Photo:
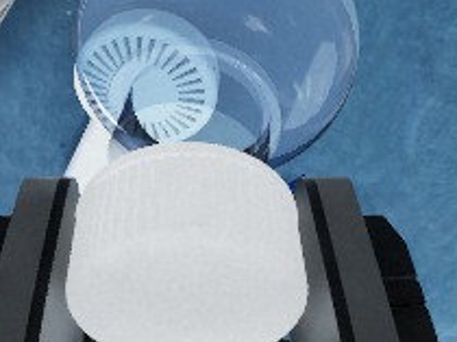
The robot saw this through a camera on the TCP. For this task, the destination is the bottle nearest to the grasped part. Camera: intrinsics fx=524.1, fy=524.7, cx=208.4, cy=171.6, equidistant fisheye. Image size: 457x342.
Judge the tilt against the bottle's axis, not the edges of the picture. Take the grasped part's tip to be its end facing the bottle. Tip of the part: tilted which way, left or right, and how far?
8° to the left
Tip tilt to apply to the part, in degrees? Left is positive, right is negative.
-8°
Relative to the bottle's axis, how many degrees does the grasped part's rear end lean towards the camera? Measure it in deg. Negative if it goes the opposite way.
3
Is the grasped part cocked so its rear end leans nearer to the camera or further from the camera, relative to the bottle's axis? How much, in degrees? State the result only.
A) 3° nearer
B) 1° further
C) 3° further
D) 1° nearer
A
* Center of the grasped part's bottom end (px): (186, 226)
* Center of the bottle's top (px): (191, 124)
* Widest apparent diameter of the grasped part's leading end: 220 px
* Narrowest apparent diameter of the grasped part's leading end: 148 px
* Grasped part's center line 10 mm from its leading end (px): (186, 283)
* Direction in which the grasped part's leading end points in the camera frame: [-0.03, -0.68, 0.73]
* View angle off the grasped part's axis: 49°
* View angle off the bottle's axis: 40°
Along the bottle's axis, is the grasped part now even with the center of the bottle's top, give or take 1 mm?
No
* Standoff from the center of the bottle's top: 22.7 mm
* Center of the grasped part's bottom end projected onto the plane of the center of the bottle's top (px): (206, 128)
